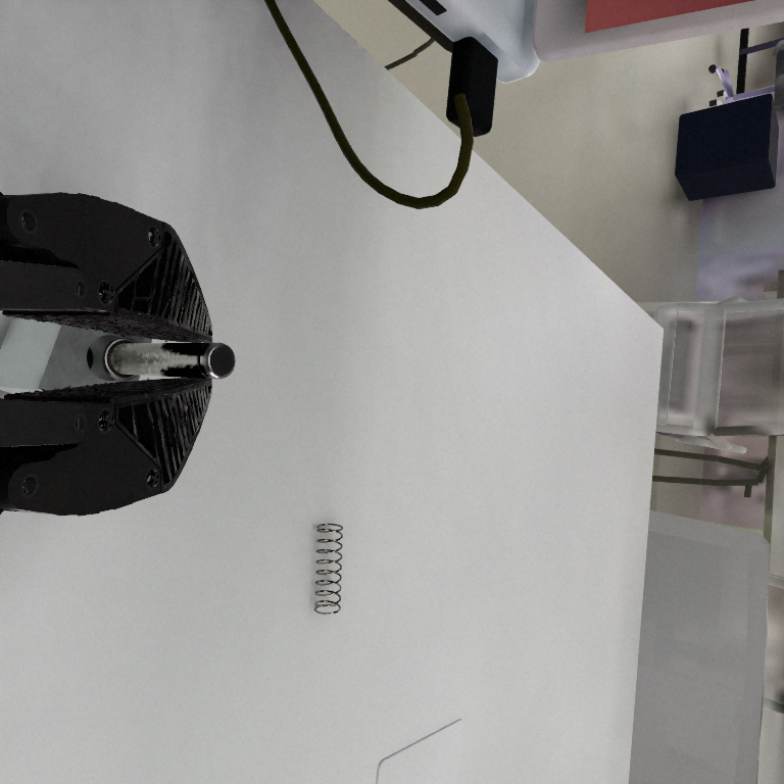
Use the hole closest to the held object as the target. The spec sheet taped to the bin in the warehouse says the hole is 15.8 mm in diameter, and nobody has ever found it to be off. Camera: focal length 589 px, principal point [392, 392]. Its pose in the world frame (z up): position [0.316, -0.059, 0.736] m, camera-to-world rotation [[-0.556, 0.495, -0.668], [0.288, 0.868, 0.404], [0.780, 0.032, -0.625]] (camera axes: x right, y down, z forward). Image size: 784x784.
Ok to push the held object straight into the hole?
No. Shift the held object 4 mm nearer to the camera. Then slide it straight in.

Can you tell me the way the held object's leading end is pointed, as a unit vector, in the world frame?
[0.00, -0.02, -1.00]

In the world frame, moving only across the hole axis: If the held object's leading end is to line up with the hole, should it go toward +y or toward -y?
-y

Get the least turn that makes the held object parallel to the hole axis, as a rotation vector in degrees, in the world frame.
[1, 0, 0]

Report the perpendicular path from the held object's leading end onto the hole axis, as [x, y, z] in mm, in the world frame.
[3.2, -2.0, 0.0]
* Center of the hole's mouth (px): [110, 357]
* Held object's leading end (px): [122, 358]
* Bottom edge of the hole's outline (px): [111, 380]
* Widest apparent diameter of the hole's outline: 46 px
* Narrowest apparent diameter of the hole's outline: 45 px
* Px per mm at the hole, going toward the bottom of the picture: 2.9
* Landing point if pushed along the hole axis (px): [120, 358]
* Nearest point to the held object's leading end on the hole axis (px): [111, 357]
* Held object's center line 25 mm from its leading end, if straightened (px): [160, 358]
